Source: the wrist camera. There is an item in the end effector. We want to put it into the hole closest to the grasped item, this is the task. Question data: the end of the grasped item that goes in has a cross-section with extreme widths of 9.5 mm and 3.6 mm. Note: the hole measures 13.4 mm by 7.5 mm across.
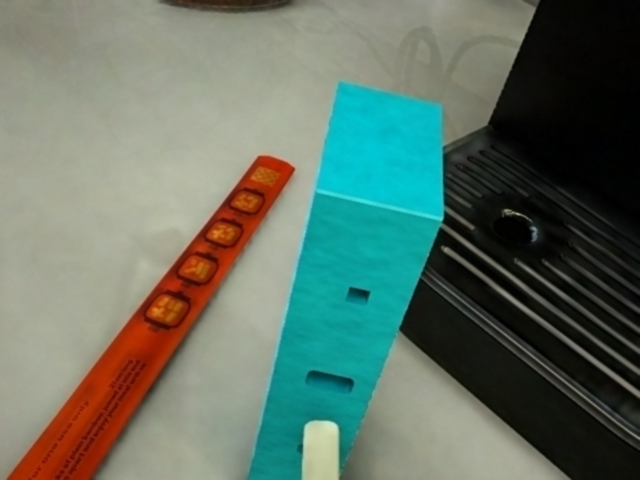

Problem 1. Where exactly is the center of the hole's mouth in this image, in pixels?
[329, 382]
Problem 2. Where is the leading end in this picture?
[321, 422]
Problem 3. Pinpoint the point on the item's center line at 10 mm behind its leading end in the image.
[321, 456]
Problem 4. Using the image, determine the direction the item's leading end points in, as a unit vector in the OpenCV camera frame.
[0.02, -0.68, 0.73]
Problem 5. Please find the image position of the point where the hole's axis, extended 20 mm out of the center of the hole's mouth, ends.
[321, 444]
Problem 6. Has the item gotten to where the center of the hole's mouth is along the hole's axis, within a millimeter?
no
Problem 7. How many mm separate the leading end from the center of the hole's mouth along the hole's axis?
12.9 mm
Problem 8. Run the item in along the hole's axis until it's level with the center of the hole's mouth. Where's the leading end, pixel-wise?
[327, 384]
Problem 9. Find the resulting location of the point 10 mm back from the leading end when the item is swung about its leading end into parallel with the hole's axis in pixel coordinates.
[317, 455]
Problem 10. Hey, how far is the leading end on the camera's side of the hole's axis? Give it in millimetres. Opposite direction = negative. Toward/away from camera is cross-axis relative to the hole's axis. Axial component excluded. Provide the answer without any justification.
-0.9
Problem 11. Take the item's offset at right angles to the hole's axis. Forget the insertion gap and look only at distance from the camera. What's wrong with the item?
Too far from the camera.
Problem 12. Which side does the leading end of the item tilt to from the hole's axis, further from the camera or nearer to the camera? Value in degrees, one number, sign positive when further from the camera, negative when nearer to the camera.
-2
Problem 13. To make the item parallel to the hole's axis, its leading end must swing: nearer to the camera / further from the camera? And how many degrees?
further, 2°
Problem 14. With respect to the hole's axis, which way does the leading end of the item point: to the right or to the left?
left
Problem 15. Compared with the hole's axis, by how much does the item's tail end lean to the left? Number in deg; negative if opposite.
-6
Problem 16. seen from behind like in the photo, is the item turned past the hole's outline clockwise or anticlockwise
anticlockwise
